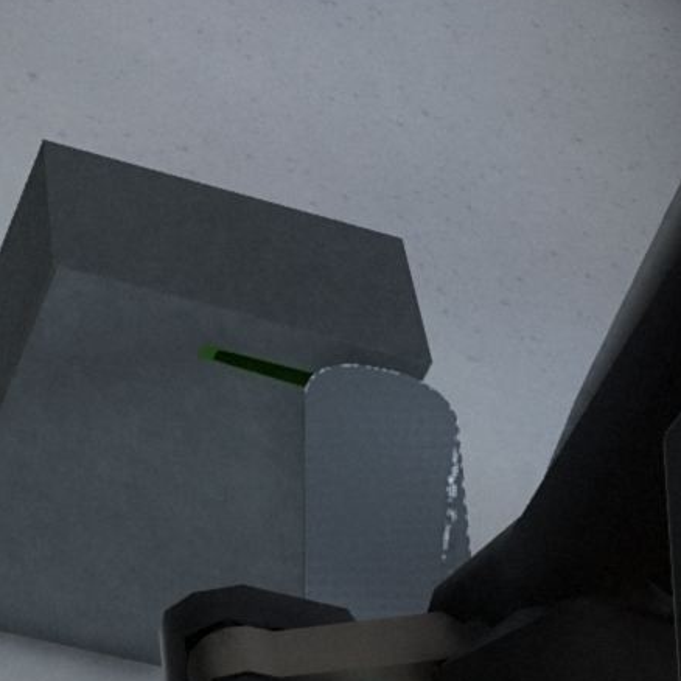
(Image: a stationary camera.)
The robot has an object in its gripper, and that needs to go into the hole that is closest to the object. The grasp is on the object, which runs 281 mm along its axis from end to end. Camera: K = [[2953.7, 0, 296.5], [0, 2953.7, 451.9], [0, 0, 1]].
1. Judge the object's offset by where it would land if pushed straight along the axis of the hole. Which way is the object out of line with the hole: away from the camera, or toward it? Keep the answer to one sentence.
It is out of line toward the camera.
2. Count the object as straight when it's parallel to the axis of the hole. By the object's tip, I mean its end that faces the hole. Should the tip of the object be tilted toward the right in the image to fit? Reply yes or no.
no
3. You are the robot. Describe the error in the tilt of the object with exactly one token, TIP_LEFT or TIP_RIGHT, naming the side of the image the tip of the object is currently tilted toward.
TIP_RIGHT
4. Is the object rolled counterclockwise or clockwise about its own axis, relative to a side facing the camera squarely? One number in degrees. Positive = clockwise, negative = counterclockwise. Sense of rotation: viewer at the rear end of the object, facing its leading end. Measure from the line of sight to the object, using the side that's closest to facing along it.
18
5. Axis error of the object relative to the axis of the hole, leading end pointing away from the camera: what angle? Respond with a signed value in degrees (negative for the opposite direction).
-1
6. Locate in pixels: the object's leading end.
[379, 369]
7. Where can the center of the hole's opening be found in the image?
[291, 375]
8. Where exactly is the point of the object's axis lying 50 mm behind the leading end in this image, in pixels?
[389, 557]
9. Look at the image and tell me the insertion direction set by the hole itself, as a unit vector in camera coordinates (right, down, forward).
[-0.11, -0.61, 0.78]
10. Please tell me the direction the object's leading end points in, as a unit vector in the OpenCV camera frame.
[-0.01, -0.64, 0.77]
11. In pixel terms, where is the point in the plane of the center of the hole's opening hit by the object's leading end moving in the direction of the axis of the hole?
[371, 334]
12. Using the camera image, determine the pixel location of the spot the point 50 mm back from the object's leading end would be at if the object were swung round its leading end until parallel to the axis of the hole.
[418, 548]
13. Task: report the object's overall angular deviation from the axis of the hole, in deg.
6 degrees
